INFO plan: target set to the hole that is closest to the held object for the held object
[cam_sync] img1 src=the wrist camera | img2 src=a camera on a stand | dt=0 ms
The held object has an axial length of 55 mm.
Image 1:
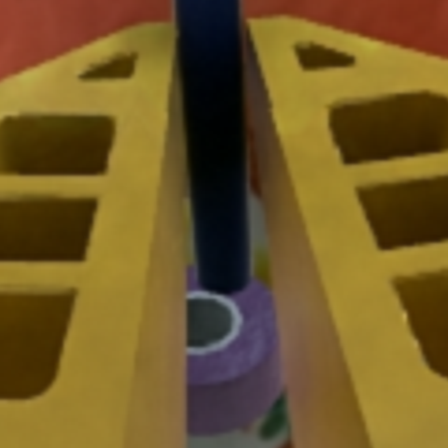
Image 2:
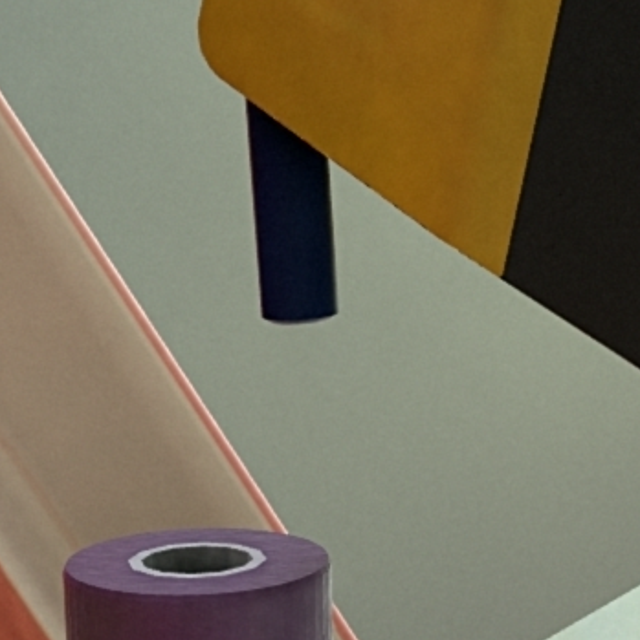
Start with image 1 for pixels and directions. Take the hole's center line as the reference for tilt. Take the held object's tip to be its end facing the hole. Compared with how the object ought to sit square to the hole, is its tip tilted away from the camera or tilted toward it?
Toward it
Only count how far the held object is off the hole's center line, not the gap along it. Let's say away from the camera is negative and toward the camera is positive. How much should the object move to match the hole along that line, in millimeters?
-9.8 mm
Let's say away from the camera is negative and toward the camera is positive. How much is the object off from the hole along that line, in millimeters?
+9.8 mm
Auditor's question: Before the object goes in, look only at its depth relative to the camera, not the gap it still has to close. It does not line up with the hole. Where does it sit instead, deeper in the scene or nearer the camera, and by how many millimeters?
Nearer the camera, 9.8 mm
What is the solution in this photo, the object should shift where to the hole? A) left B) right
A
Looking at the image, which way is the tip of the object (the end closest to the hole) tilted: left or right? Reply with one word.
left
